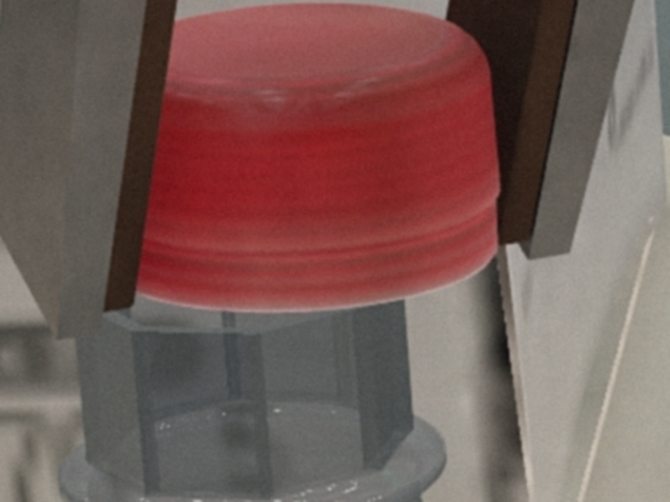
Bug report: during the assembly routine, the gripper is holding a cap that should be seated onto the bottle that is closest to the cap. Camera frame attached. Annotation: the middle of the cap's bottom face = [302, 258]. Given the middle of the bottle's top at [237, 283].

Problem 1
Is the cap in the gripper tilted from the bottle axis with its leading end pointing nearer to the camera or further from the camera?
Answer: nearer
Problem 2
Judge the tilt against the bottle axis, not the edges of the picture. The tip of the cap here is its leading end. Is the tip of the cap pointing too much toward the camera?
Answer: Yes
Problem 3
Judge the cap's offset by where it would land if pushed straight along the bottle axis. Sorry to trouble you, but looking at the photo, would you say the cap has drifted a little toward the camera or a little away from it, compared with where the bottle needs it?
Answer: toward
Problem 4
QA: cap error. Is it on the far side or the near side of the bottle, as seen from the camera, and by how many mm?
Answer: Near side, 3.8 mm
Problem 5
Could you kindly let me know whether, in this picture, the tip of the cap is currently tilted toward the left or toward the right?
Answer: The tip is tilted toward the left.
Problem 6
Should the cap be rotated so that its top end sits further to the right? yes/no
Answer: no
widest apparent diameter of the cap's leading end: 391 px
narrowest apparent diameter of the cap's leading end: 105 px
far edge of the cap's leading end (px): [297, 207]
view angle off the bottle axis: 72.0°
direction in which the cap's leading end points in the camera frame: [0.05, 0.95, 0.30]
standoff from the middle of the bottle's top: 2.9 mm
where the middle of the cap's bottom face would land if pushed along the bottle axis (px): [305, 292]
